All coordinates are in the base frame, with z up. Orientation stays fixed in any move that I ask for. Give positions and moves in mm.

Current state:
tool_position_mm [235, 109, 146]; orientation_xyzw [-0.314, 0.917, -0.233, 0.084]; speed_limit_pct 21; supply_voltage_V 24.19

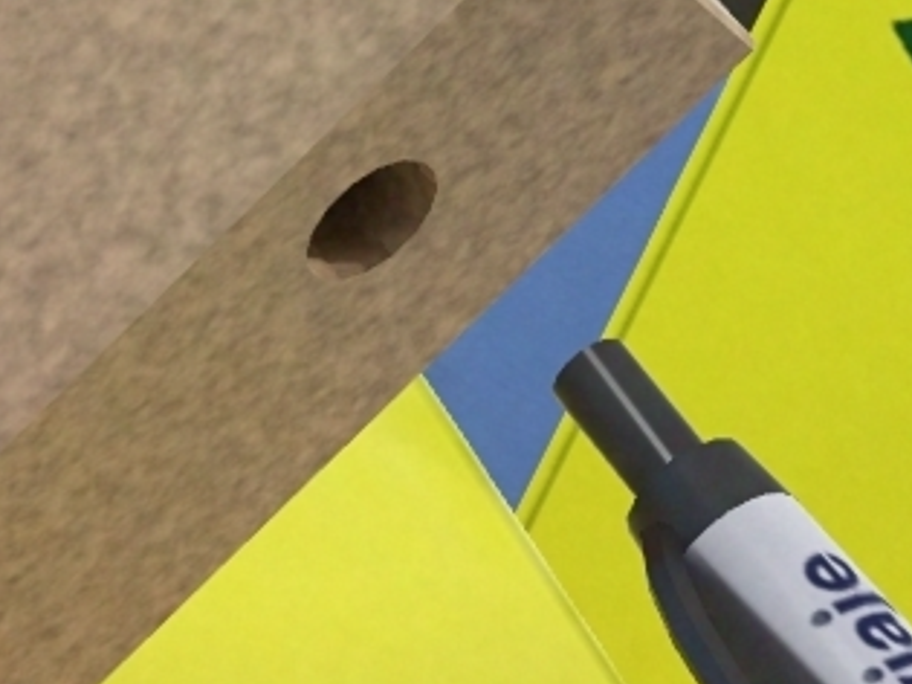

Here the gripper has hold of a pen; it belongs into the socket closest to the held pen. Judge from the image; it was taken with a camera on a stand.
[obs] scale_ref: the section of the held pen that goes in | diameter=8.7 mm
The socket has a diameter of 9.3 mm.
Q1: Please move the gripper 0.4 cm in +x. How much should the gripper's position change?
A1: [4, 0, 0]
